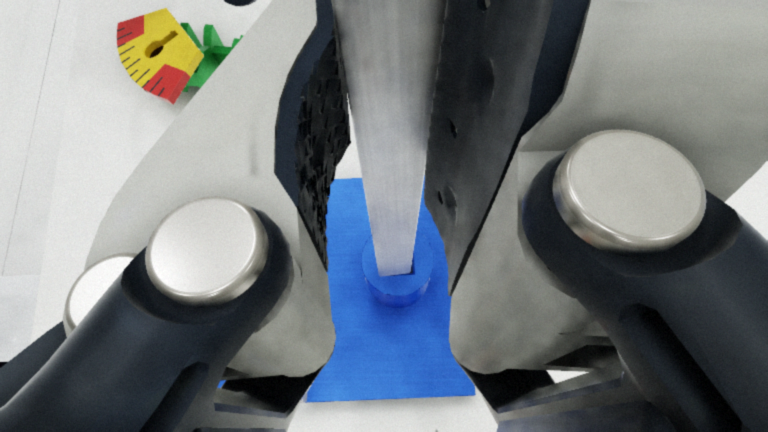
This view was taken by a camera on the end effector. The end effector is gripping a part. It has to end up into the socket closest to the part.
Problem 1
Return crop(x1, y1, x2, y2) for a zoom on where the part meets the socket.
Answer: crop(340, 220, 440, 320)
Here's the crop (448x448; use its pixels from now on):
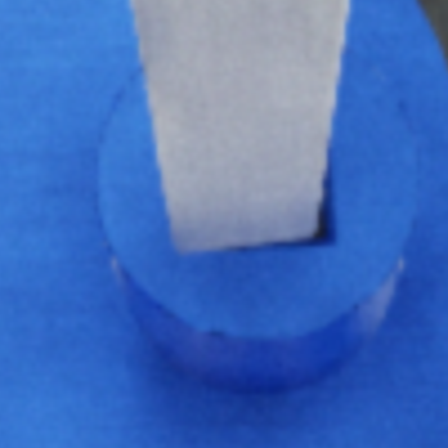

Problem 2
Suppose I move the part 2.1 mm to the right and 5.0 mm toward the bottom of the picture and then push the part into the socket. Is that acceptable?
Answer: Not yet. That move goes the wrong way. Twist the part 5° clockwise, as seen from its rear end. Move the part 2.1 mm to the right and 5.0 mm toward the top of the picture. Then slide it straight in.

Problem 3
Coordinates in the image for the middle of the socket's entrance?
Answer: (257, 175)

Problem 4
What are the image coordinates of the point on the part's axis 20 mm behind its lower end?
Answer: (235, 122)

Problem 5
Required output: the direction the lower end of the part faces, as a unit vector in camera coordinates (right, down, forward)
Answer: [0.03, 0.35, 0.94]

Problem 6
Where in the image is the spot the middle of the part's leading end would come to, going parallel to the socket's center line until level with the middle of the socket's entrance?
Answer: (238, 220)

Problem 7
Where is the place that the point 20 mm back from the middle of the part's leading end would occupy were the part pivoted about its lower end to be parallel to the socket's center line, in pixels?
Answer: (234, 122)

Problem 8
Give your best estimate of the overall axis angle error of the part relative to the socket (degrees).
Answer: 0
